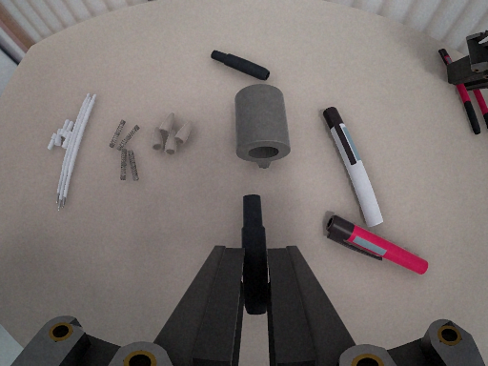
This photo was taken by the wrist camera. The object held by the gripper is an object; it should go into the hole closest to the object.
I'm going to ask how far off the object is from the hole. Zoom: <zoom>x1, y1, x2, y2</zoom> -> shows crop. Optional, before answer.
<zoom>90, 90, 330, 330</zoom>
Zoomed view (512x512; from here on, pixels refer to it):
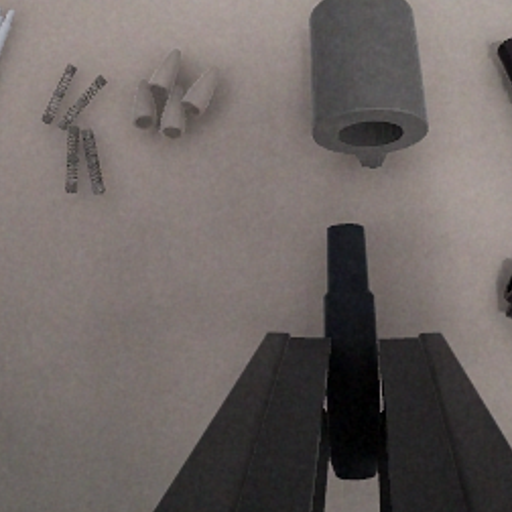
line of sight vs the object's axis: 75°
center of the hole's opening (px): (370, 134)

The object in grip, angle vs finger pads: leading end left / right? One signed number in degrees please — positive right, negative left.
-3

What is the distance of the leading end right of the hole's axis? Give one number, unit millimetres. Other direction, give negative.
-6.7

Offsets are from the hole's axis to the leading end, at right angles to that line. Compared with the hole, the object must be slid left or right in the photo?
Right
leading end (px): (345, 228)
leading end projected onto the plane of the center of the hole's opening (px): (340, 120)

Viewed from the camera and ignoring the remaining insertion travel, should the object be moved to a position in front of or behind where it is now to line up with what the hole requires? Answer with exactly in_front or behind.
behind

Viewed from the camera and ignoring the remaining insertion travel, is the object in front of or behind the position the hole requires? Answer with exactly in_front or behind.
in_front
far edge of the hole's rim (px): (370, 146)

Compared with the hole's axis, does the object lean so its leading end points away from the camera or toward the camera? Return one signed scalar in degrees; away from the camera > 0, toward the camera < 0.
4
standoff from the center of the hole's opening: 24.5 mm
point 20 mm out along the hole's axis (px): (375, 215)
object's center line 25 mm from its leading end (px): (351, 350)
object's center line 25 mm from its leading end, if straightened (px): (350, 350)
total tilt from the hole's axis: 4°
